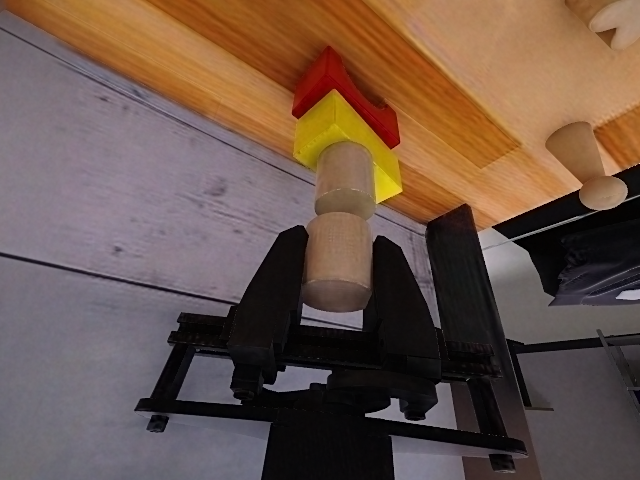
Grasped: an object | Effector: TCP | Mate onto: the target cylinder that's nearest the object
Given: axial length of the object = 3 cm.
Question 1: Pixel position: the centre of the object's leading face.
(338, 233)
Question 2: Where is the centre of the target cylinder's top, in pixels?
(345, 209)
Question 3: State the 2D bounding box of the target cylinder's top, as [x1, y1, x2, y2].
[314, 188, 376, 226]
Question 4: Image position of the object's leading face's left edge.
(305, 232)
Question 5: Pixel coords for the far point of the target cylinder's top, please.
(344, 226)
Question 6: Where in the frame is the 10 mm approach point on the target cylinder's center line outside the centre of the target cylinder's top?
(345, 227)
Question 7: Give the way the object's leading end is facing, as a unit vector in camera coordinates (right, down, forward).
[0.08, -0.80, 0.59]
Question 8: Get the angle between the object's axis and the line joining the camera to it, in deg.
52 degrees
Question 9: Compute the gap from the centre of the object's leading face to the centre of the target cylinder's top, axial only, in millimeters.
13.1 mm
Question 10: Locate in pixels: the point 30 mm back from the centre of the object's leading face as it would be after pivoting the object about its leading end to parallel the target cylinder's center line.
(338, 301)
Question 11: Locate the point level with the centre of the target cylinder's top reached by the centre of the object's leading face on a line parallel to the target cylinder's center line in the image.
(339, 209)
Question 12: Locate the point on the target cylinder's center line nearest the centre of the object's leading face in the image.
(345, 233)
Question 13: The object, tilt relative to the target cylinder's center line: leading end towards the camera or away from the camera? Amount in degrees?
away, 6 degrees
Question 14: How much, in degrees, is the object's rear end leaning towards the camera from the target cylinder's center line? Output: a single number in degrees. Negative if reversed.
6
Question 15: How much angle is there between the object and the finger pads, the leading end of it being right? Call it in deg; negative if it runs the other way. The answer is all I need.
-1
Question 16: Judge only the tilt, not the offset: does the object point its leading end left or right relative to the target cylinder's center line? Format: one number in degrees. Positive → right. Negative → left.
2
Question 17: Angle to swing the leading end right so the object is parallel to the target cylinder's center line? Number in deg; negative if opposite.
-2
